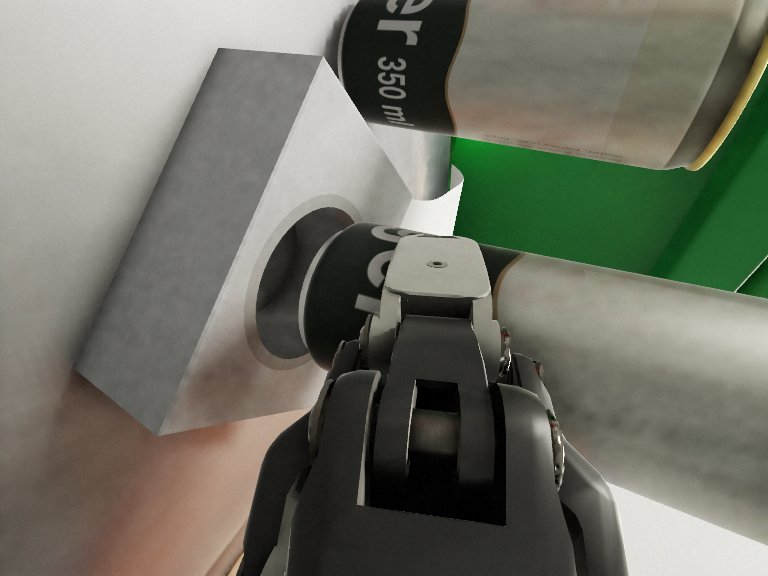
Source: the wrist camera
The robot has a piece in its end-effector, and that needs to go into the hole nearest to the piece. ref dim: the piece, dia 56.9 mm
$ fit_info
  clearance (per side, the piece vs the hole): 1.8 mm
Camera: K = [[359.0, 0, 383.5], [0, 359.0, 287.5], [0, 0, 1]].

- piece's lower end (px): (337, 292)
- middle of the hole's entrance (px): (317, 285)
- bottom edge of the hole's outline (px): (286, 359)
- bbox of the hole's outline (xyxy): [255, 207, 361, 359]
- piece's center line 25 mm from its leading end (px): (395, 309)
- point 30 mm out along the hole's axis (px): (384, 312)
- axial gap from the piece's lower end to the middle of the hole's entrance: 7.5 mm
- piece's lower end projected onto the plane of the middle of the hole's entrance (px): (321, 286)
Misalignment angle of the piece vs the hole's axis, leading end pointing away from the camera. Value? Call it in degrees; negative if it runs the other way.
0
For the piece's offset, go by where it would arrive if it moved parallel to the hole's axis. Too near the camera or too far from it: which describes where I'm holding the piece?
Too far from it.
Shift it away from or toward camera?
Toward
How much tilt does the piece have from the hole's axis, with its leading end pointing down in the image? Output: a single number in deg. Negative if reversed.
5
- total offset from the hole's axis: 3.0 mm
